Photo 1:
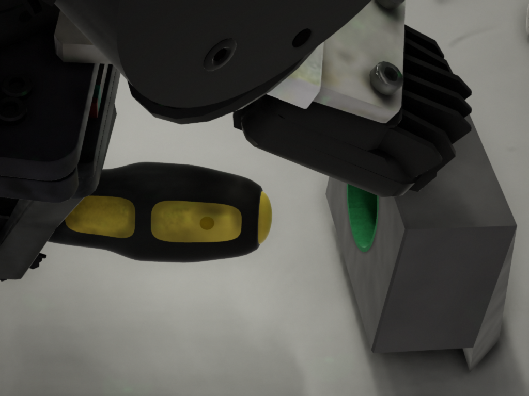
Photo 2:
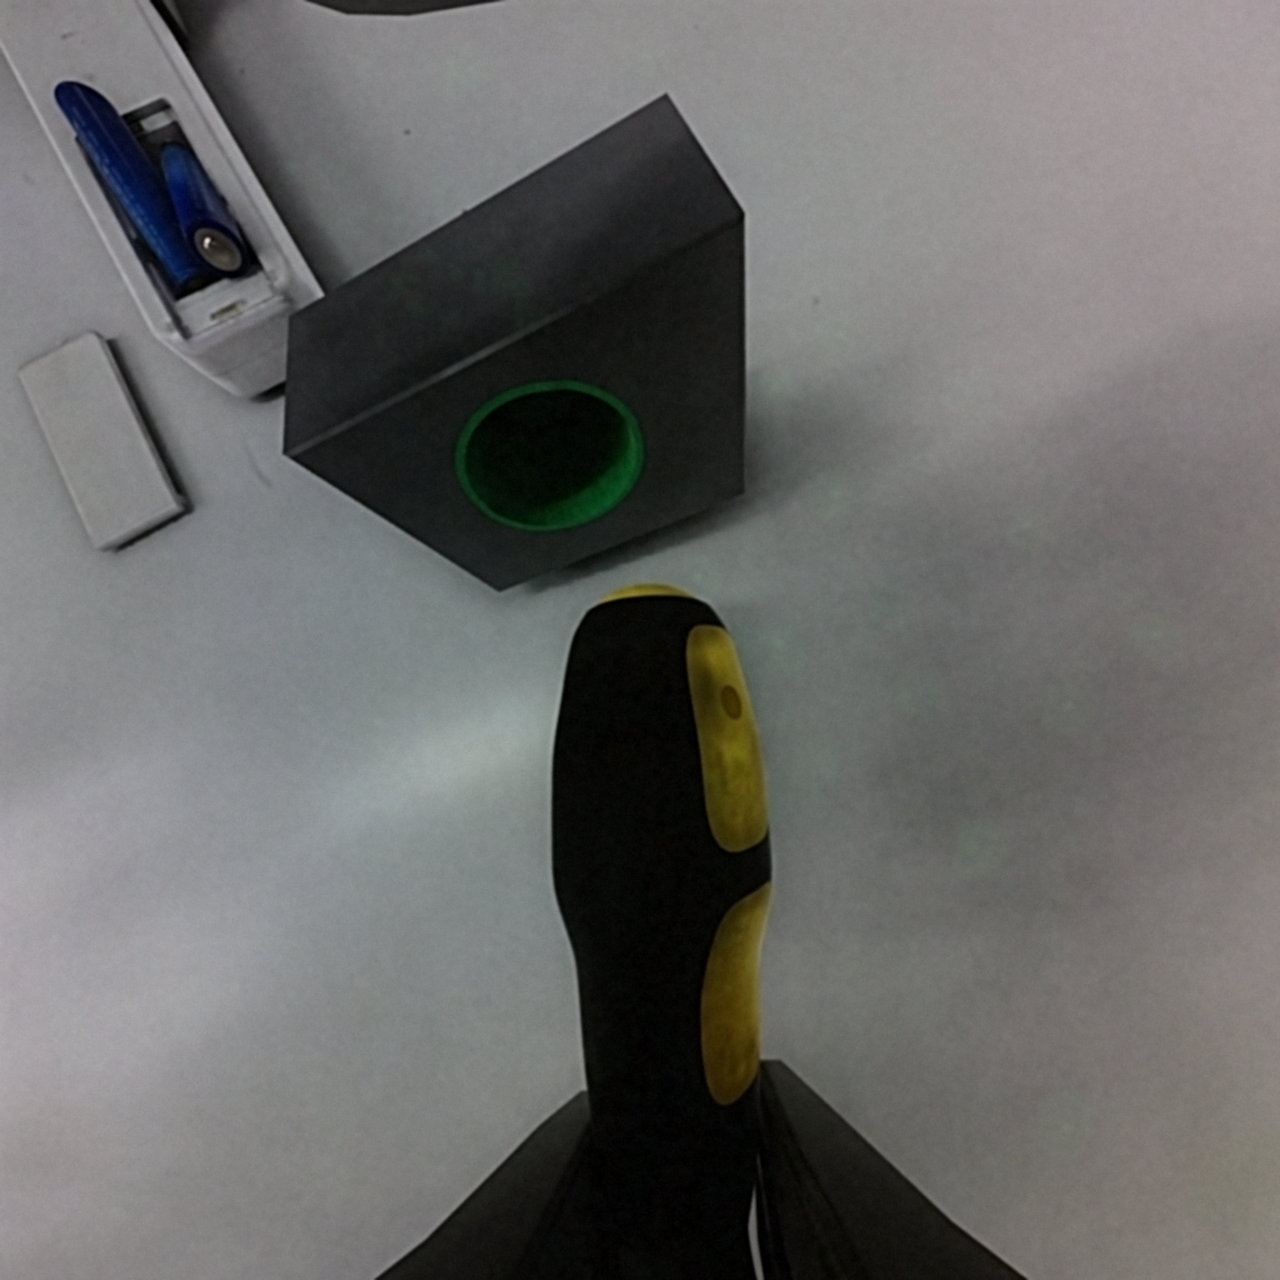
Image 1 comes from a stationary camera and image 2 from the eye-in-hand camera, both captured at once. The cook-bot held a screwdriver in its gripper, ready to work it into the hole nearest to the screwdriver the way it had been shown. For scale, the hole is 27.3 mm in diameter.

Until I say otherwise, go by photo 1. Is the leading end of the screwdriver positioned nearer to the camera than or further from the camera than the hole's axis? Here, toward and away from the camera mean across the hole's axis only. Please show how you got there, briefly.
Photo 1: leading end at (271, 218), hole at (362, 196)
Photo 2: leading end at (646, 588), hole at (555, 470)
Let g be the gap along the axis, d the offset away from photo 1's camera, and s the offset downward in photo 1
s ≈ 4.9 mm
In photo 1 it looks 23.4 mm out along the axis: 0.96 g + 0.28 d = 23.4
In photo 2 it looks 7.8 mm across the axis (right is positive): -0.49 d + 0.87 s = 7.8
Solving: g = 26.5 mm, d = -7.2 mm
Answer: nearer

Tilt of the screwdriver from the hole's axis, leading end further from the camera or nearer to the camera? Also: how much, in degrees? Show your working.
If it were straight, the screwdriver would be seen about 78° from end-on
It's seen about 94° from end-on
Its tail end leans 94 - 78 = 16° further from the camera, so its leading end points nearer to the camera
Answer: nearer, 16°

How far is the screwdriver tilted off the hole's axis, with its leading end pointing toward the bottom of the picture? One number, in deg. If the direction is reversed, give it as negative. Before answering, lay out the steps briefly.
Leading end at (271, 218)
30 mm back along its center line: (156, 212)
If it were straight, that would be at (156, 222)
The difference has a component of 10.0 px toward the top of the picture
At about 3.89 px/mm, that's 10.0 / 3.89 = 2.6 mm
Its tail end leans asin(2.6 / 30) = 5° that way, so its leading end points toward the bottom of the picture
Answer: 5
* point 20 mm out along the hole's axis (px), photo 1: (289, 198)
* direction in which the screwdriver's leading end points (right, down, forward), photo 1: [1.00, 0.05, -0.08]
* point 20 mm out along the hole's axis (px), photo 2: (582, 575)
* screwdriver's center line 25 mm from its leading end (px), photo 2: (657, 783)
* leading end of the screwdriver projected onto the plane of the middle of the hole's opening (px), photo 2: (600, 441)
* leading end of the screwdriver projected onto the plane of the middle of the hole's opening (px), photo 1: (370, 215)

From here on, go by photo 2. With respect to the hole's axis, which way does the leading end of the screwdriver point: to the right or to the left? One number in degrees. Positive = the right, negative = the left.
13

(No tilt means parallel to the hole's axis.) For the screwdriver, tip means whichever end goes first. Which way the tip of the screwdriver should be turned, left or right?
It should be turned to the left.
